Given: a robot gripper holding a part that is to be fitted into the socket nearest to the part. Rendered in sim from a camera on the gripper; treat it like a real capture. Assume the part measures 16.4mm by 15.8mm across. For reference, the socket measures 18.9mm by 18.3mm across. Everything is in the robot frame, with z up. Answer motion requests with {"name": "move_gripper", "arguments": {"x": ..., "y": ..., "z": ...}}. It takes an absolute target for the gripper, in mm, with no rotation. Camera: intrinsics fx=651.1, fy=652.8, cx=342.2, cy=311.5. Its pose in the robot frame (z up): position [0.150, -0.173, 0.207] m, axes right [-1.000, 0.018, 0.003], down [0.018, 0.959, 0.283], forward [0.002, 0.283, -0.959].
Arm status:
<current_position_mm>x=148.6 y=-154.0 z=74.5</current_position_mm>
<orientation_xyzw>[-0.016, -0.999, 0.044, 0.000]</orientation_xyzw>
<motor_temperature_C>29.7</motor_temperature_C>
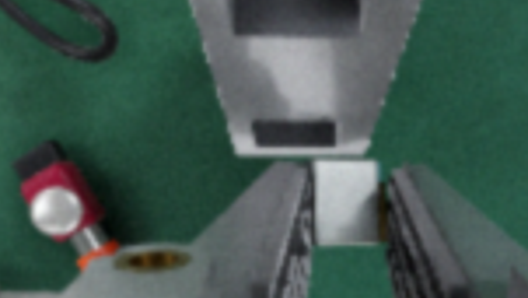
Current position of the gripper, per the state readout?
x=148.6 y=-154.0 z=74.5

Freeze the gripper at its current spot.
{"name": "move_gripper", "arguments": {"x": 148.6, "y": -154.0, "z": 74.5}}
